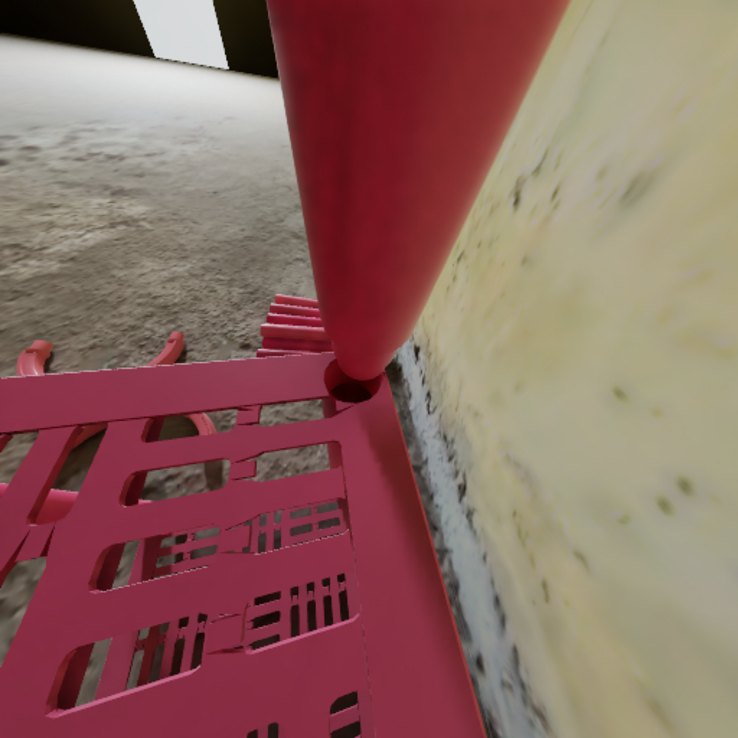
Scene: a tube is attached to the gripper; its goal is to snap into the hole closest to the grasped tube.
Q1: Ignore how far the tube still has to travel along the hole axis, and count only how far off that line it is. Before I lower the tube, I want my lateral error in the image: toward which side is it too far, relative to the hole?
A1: The right.
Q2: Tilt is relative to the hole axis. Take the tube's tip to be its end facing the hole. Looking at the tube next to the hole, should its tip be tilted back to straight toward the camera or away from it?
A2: Its tip should be tilted back toward the camera.
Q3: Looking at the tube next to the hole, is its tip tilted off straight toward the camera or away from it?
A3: Its tip is tilted off away from the camera.
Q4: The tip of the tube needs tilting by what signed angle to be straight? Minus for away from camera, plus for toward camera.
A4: +10.1°
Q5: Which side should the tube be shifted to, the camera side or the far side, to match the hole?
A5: The camera side, 4.5 mm.
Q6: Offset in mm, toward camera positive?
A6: -4.5 mm
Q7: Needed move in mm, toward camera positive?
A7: 4.5 mm
